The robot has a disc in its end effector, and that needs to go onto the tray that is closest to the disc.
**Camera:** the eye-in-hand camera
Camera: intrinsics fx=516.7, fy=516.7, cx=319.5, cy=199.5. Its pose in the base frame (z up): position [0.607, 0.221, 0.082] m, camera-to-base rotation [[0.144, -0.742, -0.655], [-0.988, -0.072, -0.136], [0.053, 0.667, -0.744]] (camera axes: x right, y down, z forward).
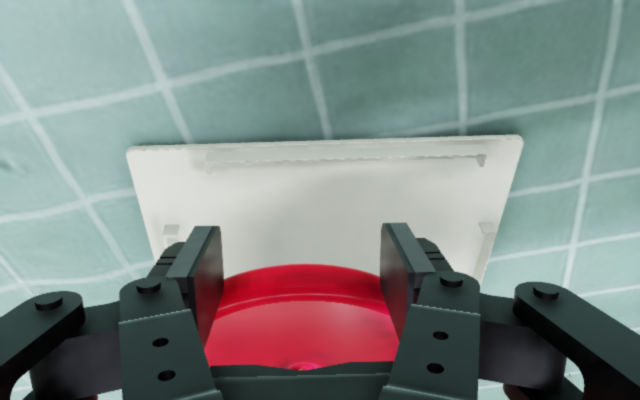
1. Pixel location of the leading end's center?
(302, 343)
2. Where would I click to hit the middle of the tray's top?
(325, 242)
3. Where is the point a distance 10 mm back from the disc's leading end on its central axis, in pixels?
(303, 368)
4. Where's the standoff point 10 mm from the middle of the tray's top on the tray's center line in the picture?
(326, 261)
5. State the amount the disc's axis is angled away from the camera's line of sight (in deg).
59
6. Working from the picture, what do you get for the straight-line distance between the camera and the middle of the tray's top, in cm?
21.5 cm
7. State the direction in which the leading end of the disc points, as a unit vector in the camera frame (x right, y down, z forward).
[-0.03, -0.68, 0.73]
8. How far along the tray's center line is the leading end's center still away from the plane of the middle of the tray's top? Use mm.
39.0 mm
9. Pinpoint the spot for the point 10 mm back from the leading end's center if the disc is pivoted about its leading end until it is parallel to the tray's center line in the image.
(303, 368)
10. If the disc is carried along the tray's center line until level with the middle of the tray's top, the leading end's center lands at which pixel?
(300, 264)
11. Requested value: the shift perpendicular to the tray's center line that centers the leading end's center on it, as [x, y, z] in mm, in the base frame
[14.4, -8.6, 0.0]
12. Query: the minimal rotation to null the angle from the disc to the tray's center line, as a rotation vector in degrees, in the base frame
[1, 1, 0]
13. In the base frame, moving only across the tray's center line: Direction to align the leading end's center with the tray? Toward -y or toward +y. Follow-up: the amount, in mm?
8.6 mm -y
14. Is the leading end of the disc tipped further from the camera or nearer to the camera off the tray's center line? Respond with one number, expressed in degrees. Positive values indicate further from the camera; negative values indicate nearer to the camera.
-1
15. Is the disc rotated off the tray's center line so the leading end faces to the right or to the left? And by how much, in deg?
1 degree right
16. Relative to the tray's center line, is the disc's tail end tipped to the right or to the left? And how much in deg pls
1 degree left
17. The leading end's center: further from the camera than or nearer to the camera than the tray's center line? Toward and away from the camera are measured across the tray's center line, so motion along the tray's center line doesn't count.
further
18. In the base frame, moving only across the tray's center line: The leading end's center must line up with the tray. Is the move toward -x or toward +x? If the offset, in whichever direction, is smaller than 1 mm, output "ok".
+x
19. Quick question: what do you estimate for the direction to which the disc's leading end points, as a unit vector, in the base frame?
[0.03, -0.02, -1.00]
